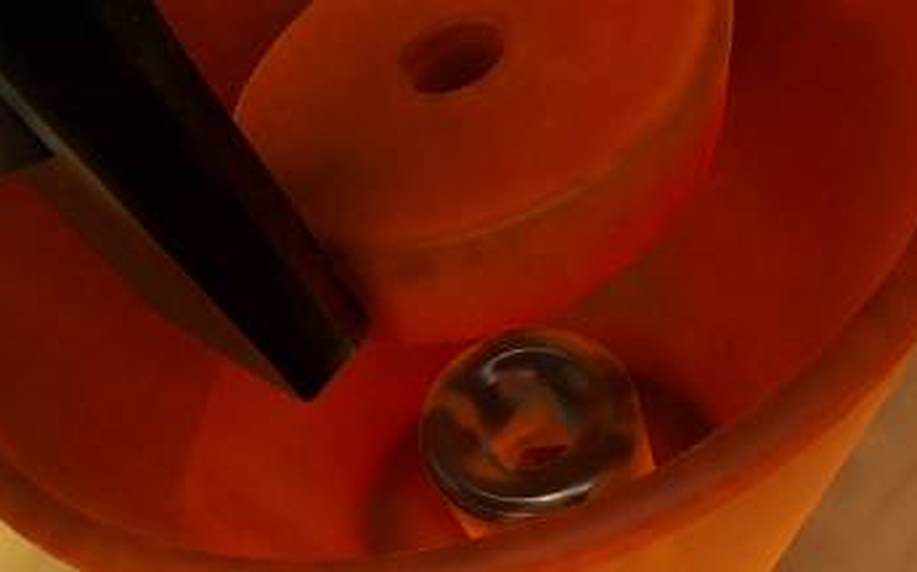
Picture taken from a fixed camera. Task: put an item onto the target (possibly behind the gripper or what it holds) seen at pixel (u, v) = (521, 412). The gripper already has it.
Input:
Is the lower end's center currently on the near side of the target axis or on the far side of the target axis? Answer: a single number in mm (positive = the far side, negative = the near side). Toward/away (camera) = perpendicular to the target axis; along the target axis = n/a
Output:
-1.8
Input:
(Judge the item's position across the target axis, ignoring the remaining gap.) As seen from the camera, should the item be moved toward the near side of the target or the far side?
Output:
far
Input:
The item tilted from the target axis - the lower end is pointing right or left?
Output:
right
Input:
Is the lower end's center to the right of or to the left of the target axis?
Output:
right
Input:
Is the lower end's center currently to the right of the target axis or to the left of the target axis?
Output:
right
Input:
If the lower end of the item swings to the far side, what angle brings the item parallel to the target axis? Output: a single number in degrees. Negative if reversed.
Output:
2
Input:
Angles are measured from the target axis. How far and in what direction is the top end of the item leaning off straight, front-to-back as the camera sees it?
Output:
2° away from the camera
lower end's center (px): (476, 155)
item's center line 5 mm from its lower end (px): (457, 106)
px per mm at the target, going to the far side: 7.1
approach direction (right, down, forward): [0.30, 0.47, 0.83]
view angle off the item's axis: 49°
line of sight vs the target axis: 31°
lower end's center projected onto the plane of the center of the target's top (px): (557, 413)
